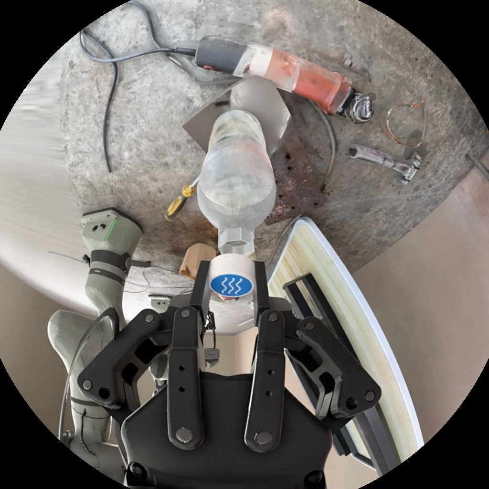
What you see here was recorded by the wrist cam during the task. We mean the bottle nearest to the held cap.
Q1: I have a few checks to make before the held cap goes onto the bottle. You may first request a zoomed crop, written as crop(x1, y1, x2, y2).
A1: crop(190, 210, 290, 310)
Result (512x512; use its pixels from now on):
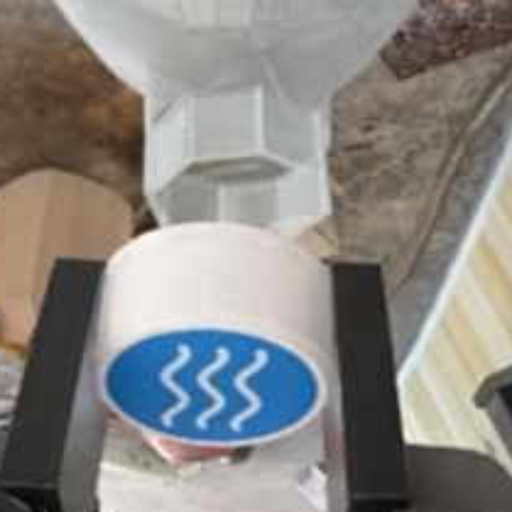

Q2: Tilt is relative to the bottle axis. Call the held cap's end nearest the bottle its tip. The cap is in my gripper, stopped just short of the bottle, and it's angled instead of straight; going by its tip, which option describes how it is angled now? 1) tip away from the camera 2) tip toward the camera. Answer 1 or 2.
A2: 1

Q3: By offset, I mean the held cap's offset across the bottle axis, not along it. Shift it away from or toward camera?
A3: Toward

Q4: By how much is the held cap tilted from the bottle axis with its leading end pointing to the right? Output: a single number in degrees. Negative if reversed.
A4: 2.9

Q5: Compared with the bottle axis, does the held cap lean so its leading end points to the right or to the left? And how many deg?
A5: Right, 2.9°

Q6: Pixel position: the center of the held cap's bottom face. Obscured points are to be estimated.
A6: [217, 302]

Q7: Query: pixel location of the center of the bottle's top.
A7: [239, 202]

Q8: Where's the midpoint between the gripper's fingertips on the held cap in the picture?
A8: [217, 319]

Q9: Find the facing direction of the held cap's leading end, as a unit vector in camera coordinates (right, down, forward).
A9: [0.01, -0.70, 0.71]

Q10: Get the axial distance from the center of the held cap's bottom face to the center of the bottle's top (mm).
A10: 13.0 mm

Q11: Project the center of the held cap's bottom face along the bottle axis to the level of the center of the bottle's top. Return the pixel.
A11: [217, 218]

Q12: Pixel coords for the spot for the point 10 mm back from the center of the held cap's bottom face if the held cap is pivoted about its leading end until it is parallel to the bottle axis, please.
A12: [218, 372]
